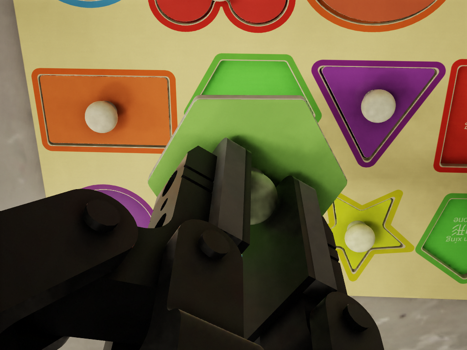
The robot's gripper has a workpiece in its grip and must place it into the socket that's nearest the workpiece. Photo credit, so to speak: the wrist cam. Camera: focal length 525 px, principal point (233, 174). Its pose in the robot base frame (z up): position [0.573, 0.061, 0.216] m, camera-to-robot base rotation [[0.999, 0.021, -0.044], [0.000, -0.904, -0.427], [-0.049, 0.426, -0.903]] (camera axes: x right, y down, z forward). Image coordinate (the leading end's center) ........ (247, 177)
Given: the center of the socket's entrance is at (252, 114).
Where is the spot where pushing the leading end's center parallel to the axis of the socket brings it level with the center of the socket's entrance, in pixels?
(252, 84)

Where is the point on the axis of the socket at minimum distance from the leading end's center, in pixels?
(247, 220)

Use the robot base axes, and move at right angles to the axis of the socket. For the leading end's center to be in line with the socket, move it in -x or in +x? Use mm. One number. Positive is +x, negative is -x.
0.1

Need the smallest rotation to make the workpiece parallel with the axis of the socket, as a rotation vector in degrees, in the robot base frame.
[-2, -4, 0]

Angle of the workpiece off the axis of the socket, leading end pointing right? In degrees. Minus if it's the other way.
-4.4

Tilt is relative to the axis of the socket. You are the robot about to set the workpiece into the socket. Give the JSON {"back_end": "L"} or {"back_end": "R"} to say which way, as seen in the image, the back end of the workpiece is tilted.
{"back_end": "R"}

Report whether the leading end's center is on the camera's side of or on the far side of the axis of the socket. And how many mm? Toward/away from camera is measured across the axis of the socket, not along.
12.8 mm to the camera's side

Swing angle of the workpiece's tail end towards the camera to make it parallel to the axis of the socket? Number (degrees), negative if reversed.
1.4

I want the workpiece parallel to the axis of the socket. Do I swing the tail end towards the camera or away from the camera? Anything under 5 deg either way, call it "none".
none

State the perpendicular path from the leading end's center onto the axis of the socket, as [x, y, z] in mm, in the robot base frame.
[0.1, -12.8, 0.0]

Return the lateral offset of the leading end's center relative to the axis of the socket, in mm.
12.8
